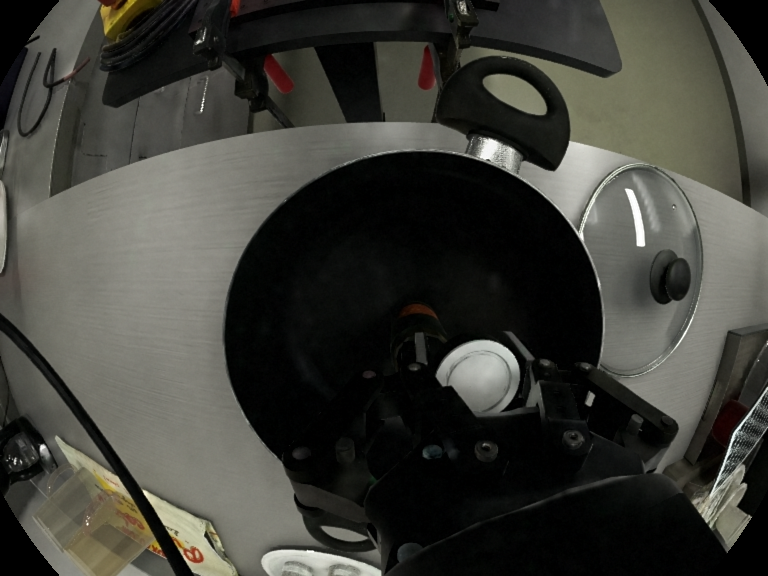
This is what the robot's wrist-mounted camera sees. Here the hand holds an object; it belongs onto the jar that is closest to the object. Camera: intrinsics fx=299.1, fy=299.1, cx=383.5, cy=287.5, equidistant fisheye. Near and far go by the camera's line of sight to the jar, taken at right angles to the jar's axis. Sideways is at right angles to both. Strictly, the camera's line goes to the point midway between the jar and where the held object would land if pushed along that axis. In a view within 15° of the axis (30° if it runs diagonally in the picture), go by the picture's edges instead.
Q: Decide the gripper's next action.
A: Swing the object's rear end 3.1 degrees away from the camera, pivoting on its leading end. Shift the object 21.6 mm left and 1.4 mm away from the camera. Then guide it straight on.
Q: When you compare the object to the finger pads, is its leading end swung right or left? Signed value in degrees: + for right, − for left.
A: -1.1
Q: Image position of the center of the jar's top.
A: (423, 361)
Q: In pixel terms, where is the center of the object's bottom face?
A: (470, 371)
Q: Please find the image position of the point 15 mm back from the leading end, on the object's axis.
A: (478, 384)
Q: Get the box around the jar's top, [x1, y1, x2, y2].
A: [393, 333, 453, 387]
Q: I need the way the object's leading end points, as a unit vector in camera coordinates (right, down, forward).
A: [0.05, -0.11, 0.99]
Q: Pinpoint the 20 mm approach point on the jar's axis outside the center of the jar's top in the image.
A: (426, 376)
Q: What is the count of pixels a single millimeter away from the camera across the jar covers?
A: 1.5
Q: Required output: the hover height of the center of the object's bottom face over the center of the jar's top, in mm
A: 35.8 mm
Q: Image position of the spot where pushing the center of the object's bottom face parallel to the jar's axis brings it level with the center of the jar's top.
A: (456, 346)
